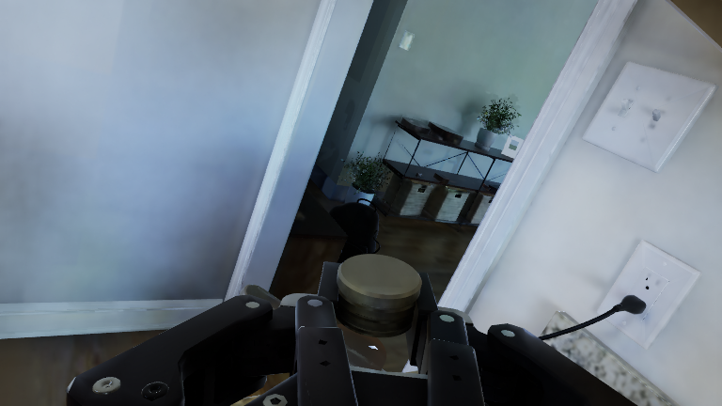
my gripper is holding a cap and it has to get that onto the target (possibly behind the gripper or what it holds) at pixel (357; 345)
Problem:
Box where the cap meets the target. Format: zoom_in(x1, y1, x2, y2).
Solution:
zoom_in(270, 226, 450, 406)
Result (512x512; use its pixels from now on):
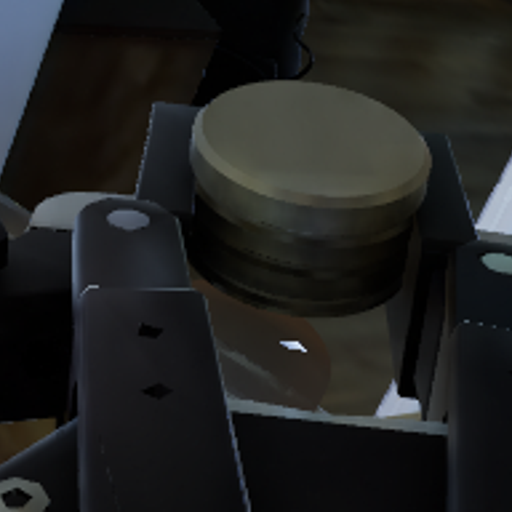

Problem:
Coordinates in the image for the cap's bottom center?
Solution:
(295, 244)

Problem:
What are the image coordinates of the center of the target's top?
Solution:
(247, 340)

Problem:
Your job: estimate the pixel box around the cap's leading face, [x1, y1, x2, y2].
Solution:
[180, 181, 410, 319]

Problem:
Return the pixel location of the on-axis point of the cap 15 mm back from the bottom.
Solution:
(311, 146)

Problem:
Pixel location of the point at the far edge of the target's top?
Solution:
(269, 292)

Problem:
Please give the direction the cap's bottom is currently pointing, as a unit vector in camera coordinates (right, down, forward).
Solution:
[-0.13, 0.93, 0.35]

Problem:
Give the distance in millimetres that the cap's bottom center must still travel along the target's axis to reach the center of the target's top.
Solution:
16.4 mm

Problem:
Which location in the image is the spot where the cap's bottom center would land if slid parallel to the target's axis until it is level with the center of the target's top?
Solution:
(251, 338)

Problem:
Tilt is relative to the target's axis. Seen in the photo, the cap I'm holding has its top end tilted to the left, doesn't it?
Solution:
Yes

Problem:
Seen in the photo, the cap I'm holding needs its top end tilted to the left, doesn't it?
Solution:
No

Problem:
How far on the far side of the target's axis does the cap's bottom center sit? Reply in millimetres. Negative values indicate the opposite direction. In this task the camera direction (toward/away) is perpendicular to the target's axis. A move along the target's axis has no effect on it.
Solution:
0.7

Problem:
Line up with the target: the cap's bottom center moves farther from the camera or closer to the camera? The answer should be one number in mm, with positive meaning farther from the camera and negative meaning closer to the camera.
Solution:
-0.7

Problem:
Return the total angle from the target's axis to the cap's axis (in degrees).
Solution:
14°
